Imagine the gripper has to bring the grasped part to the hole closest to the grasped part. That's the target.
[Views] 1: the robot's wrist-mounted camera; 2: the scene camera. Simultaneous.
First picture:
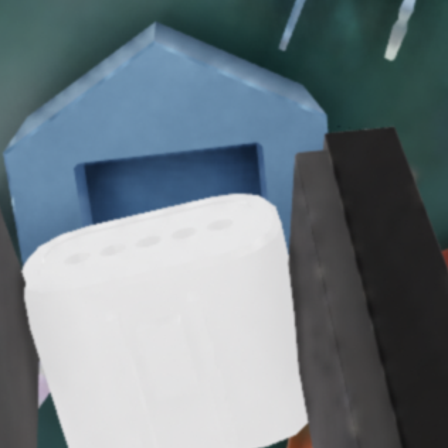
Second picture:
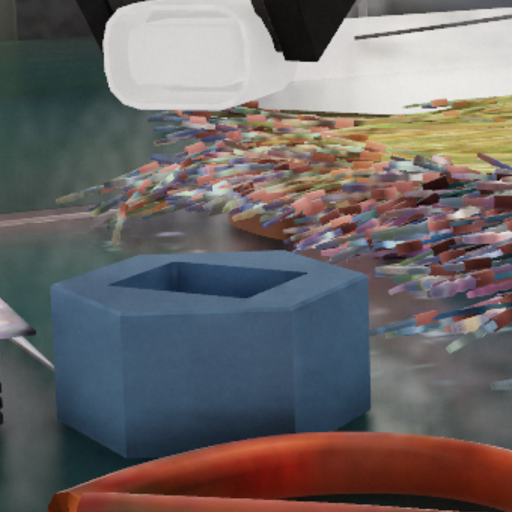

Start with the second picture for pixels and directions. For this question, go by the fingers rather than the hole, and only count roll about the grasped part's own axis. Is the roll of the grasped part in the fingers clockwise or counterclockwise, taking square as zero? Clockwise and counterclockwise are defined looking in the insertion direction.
counterclockwise

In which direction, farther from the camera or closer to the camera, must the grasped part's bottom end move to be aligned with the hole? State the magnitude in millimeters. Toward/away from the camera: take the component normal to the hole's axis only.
2.4 mm closer

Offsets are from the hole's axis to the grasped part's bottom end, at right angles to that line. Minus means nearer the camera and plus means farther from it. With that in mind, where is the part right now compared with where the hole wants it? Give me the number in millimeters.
+2.4 mm

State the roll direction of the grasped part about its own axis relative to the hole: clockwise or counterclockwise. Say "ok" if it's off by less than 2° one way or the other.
counterclockwise

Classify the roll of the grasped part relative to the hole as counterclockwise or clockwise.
counterclockwise
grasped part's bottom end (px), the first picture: (171, 293)
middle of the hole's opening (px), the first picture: (176, 222)
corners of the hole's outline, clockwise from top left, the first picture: (73, 164), (262, 142), (275, 278), (94, 300)
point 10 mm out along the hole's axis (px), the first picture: (177, 244)
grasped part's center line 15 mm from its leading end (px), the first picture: (172, 352)
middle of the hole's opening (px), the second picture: (208, 278)
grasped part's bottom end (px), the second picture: (204, 101)
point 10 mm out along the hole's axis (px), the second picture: (206, 226)
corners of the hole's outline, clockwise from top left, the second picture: (106, 285), (173, 261), (309, 272), (246, 298)
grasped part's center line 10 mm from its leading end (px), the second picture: (202, 48)
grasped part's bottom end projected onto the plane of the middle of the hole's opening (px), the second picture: (211, 276)
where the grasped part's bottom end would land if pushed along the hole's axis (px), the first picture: (170, 209)

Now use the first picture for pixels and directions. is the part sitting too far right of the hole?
no

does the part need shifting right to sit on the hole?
yes
